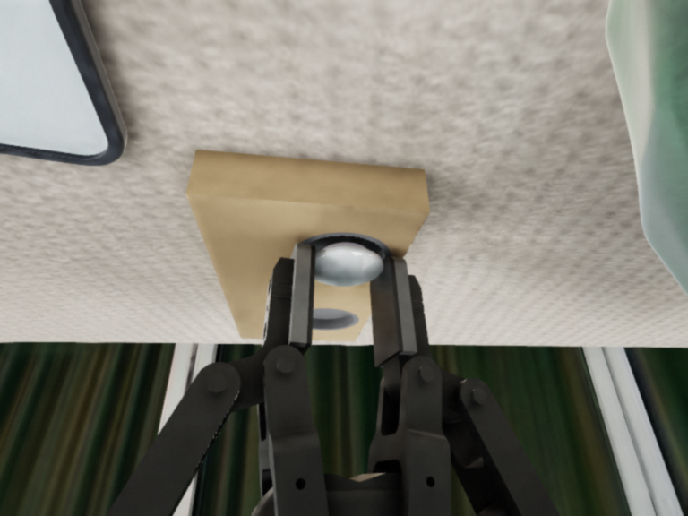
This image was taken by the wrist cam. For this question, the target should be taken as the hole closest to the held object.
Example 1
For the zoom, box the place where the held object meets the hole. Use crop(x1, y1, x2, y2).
crop(230, 120, 430, 320)
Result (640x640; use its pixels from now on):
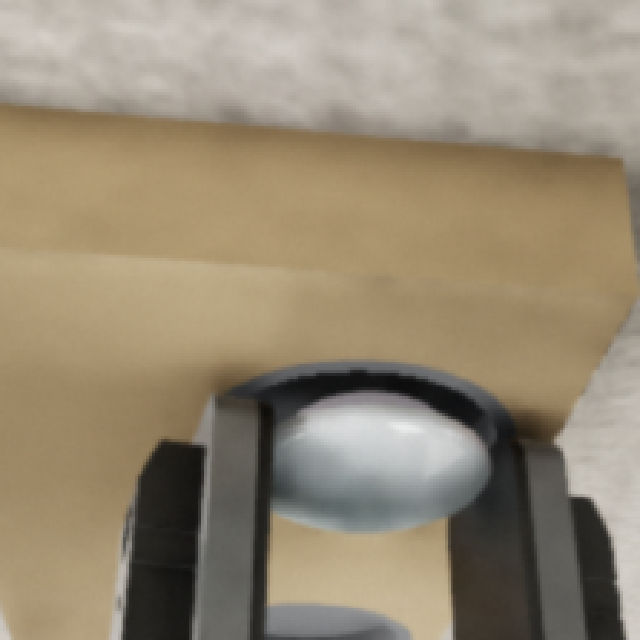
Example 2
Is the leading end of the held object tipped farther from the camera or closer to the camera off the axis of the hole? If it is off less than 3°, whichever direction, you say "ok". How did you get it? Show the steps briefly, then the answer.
If it were straight, the held object would be seen about 62° from end-on
It's seen about 60° from end-on
Its back end leans 62 - 60 = 2° closer to the camera, so its leading end points farther from the camera
So: ok
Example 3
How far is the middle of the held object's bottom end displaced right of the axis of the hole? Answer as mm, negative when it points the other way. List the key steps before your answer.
Leading end at (366, 433), hole at (357, 442)
Gap along the axis ≈ 0.5 mm
Pushed straight in, it lands at (366, 429)
Its miss has a component of 9.4 px right
Scale that way ≈ 8.1 px/mm
Offset = 9.4 / 8.1 = 1.2 mm
So: 1.2
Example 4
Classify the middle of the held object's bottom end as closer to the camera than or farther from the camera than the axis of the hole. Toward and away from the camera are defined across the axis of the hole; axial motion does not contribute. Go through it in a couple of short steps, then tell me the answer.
Leading end at (366, 433), hole at (357, 442)
Gap along the axis ≈ 0.5 mm
Pushed straight in, it lands at (366, 429)
Its miss has a component of 12.3 px closer to the camera
Scale that way ≈ 3.79 px/mm
Offset = 12.3 / 3.79 = 3.2 mm
So: Closer
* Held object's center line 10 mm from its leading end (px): (368, 506)
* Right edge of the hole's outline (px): (495, 441)
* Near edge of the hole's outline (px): (356, 371)
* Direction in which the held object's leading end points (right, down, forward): [-0.02, -0.87, 0.49]
